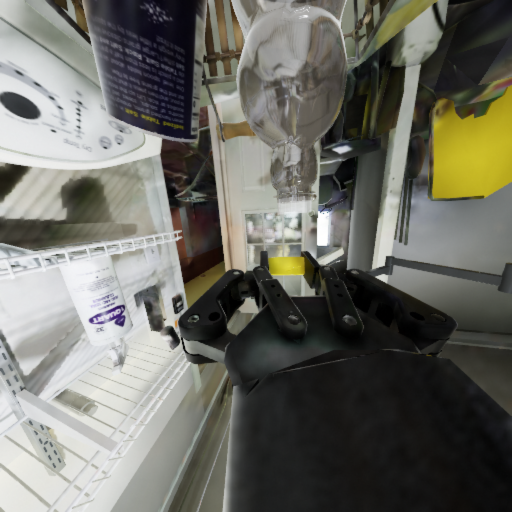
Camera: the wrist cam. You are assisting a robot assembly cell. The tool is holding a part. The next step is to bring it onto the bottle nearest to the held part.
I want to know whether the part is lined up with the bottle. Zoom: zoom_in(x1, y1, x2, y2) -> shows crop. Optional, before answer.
zoom_in(220, 200, 320, 300)
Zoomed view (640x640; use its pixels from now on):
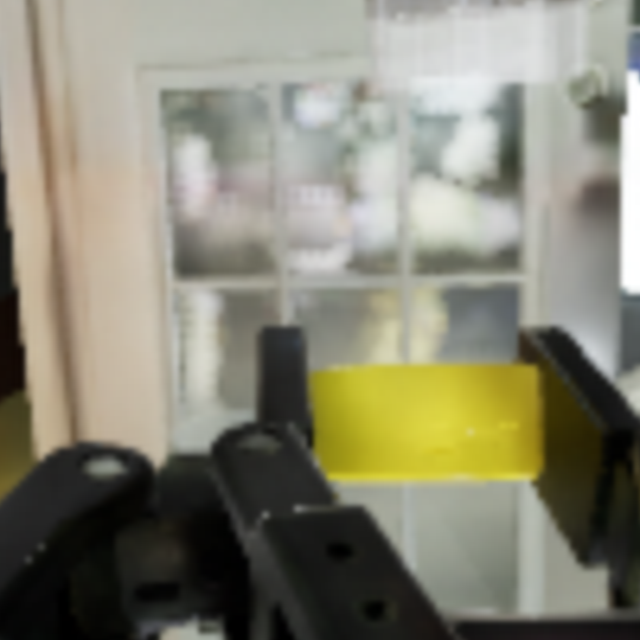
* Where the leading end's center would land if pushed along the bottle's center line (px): (417, 91)
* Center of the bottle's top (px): (472, 87)
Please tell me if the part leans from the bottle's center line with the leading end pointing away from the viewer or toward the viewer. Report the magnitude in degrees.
Away, 18°
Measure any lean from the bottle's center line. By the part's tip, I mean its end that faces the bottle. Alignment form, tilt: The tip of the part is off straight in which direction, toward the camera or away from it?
The tip is off straight by 18° away from the camera.
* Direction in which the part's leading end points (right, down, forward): [-0.02, -1.00, 0.07]
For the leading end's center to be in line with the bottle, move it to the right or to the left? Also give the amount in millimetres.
Right, 7.6 mm
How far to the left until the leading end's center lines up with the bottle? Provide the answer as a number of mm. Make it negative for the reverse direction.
-7.6
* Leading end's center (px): (421, 370)
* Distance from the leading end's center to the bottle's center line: 8.6 mm
